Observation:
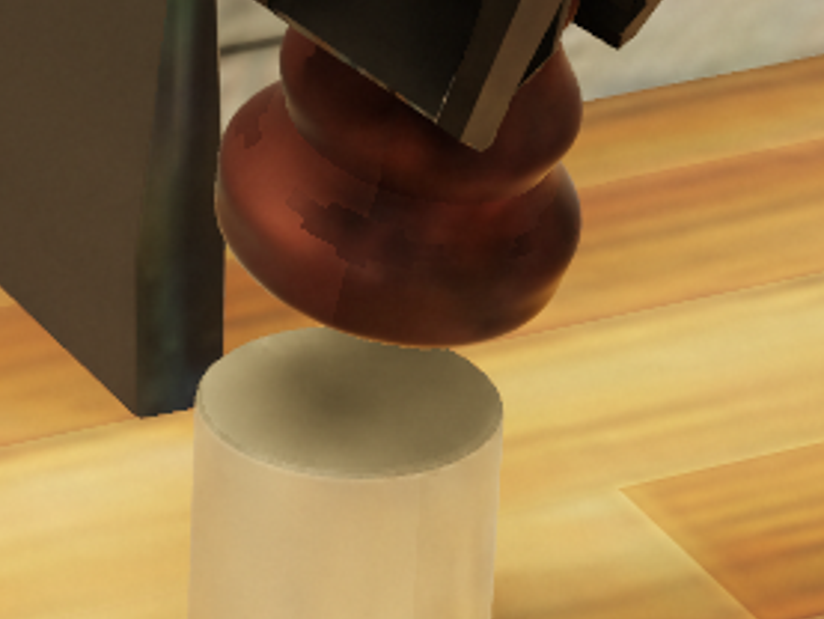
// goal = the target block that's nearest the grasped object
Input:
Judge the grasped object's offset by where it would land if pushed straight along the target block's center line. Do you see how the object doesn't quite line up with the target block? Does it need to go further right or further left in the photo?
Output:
It needs to go further left.
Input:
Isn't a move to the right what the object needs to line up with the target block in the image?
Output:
No
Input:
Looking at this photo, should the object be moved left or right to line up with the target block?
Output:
It should be moved left.
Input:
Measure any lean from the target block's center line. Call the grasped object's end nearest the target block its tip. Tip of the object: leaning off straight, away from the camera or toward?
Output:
Away
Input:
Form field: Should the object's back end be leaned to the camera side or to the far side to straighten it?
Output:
The back end should be leaned 7° to the far side.
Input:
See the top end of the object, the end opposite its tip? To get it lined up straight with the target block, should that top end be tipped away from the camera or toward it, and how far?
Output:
Away from the camera, 7 degrees.
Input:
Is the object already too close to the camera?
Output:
Yes
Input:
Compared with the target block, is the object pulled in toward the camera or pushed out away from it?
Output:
Pulled in
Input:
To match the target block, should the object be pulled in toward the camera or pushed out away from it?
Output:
Pushed out
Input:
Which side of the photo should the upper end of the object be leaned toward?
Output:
The left.
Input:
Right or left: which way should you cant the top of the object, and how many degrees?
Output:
Left, 11 degrees
